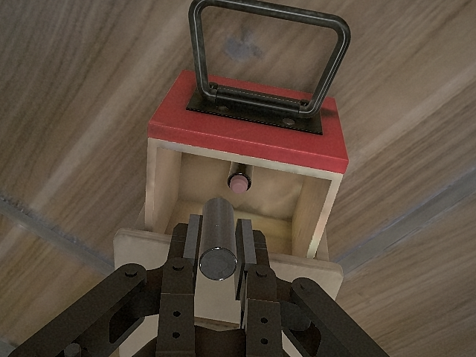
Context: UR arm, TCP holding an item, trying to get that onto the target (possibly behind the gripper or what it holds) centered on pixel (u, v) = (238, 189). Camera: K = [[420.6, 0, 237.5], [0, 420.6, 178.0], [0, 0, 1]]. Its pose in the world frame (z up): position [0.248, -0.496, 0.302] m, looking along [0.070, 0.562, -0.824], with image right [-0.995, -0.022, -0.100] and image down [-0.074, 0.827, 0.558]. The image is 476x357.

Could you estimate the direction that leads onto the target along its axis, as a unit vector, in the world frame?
[0.00, 0.00, -1.00]
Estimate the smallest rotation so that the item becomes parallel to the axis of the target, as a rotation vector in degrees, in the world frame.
[-13, 8, 0]
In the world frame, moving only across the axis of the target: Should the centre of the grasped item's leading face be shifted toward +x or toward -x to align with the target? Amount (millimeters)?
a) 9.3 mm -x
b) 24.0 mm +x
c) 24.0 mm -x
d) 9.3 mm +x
a
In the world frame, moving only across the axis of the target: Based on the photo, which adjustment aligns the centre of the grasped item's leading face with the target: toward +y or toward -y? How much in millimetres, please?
2.6 mm +y
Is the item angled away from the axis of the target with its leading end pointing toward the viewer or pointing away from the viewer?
away
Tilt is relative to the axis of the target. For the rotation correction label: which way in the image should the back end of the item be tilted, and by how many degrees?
Left, 6°
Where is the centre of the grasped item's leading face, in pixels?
(217, 211)
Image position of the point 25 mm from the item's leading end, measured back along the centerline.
(217, 232)
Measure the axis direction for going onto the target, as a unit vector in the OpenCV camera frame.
[0.10, -0.56, 0.82]
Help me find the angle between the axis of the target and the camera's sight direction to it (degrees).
36
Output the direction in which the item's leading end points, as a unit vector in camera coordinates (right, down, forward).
[-0.05, -0.36, 0.93]
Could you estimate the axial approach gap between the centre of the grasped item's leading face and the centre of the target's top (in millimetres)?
28.2
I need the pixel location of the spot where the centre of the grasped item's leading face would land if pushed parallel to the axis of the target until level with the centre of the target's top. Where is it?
(223, 184)
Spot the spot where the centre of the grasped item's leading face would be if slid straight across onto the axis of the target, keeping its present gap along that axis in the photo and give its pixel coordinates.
(233, 216)
